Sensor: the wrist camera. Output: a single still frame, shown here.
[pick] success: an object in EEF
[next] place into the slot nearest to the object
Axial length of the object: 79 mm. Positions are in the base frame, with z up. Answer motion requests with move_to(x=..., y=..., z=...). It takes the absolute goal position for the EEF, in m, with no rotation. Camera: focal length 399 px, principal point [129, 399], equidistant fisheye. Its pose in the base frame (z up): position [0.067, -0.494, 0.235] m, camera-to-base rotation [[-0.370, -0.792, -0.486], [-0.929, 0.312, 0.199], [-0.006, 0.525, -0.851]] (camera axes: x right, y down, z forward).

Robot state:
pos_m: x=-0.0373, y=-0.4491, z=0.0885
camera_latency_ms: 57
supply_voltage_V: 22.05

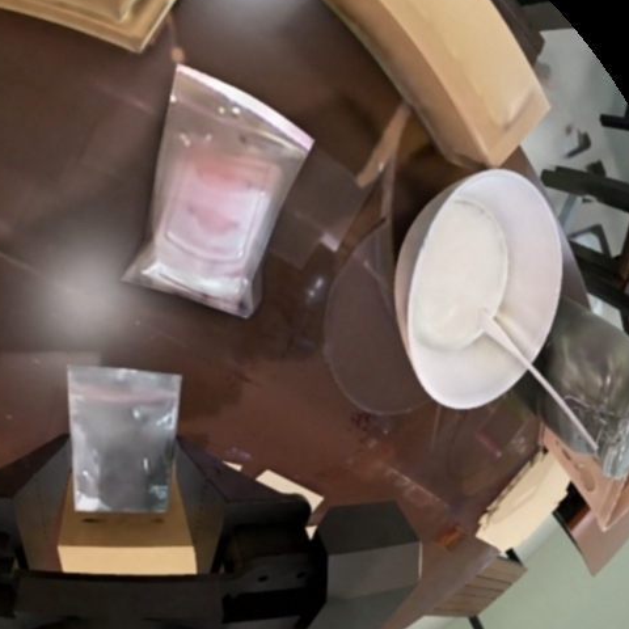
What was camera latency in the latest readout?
57 ms
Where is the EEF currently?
x=-0.0373, y=-0.4491, z=0.0885
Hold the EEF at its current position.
move_to(x=-0.0373, y=-0.4491, z=0.0885)
